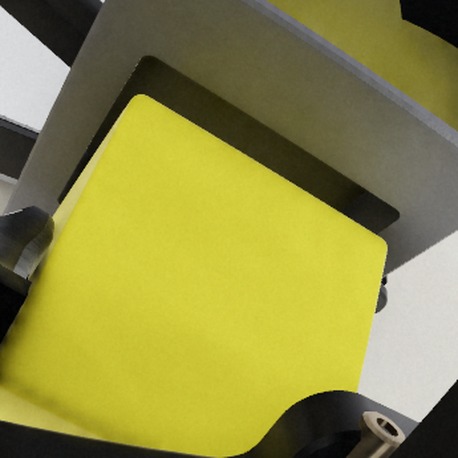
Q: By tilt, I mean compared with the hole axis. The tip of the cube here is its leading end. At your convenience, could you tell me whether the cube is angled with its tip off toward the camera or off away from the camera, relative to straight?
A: Toward
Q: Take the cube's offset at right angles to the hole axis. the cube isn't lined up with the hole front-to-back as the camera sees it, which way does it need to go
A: forward, toward the camera
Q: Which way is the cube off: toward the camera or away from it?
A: Away from the camera, 3.5 mm.
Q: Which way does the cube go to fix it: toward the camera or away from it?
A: Toward the camera, 3.5 mm.
